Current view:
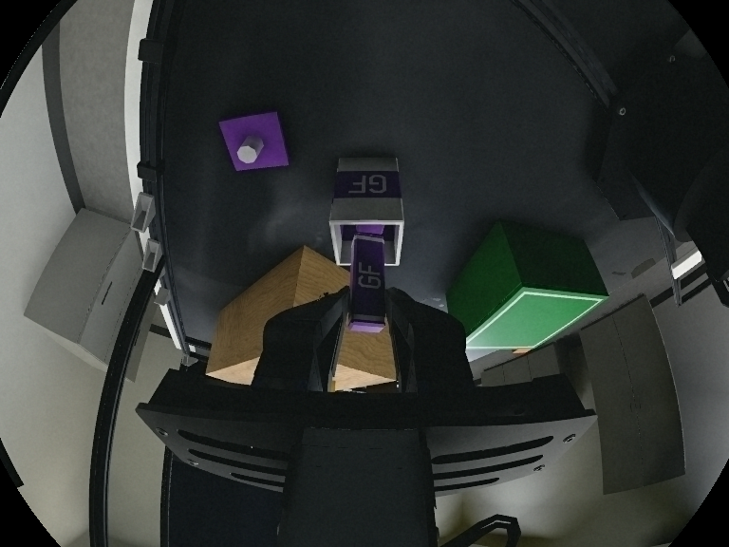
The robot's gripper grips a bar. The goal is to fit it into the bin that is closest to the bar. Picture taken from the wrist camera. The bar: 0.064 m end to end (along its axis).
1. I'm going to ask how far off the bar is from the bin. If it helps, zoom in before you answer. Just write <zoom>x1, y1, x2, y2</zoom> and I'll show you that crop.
<zoom>280, 170, 500, 390</zoom>
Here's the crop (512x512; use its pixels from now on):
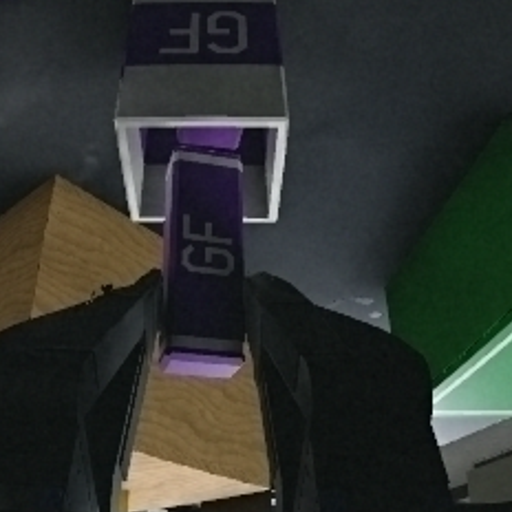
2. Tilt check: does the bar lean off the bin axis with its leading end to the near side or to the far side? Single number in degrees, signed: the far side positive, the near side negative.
-5
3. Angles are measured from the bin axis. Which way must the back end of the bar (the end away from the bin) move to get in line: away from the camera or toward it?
Toward it
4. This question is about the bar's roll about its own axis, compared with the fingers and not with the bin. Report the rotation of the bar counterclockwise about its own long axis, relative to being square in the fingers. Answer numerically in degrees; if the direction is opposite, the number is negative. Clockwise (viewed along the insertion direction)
-14
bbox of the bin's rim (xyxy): [124, 126, 278, 218]
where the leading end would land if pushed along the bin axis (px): (203, 150)
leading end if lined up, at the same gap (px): (202, 185)
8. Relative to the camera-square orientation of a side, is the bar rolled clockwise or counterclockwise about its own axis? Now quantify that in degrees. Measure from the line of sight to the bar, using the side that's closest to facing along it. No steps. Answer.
clockwise, 13°
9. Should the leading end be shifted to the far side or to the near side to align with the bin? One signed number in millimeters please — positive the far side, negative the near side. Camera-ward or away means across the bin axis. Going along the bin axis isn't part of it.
12
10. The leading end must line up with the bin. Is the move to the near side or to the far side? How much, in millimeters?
far side, 12 mm
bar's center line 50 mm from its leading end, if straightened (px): (200, 310)
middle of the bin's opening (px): (202, 175)
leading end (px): (203, 160)
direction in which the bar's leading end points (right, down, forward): [0.02, -0.87, 0.50]
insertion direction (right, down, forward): [0.02, -0.82, 0.57]
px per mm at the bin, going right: 3.2
